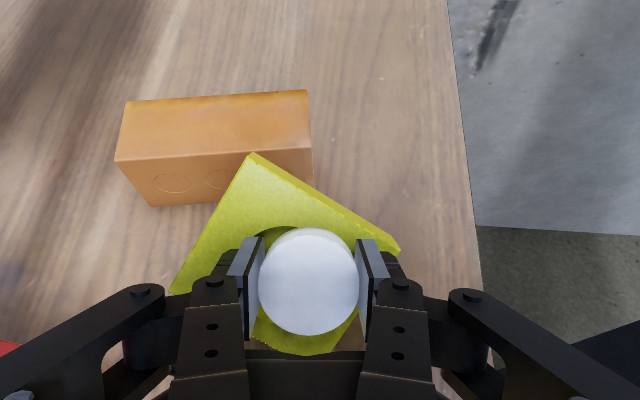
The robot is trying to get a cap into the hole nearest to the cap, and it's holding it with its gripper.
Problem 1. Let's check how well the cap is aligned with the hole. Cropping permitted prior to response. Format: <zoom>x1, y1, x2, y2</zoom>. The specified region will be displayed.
<zoom>160, 120, 440, 400</zoom>
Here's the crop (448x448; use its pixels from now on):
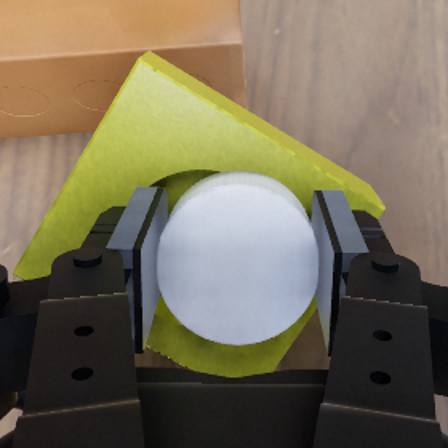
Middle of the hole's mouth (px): [201, 250]
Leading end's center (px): [238, 243]
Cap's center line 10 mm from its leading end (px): [238, 255]
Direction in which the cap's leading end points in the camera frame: [-0.02, -0.11, 0.99]
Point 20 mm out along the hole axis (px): [196, 285]
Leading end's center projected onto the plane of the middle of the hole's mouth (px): [238, 237]
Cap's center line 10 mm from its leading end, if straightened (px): [238, 259]
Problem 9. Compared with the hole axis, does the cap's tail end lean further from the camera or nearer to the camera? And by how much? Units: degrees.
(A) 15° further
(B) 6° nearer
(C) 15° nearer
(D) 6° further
B
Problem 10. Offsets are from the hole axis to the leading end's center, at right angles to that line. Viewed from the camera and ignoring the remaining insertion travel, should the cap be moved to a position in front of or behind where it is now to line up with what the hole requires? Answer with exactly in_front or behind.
behind
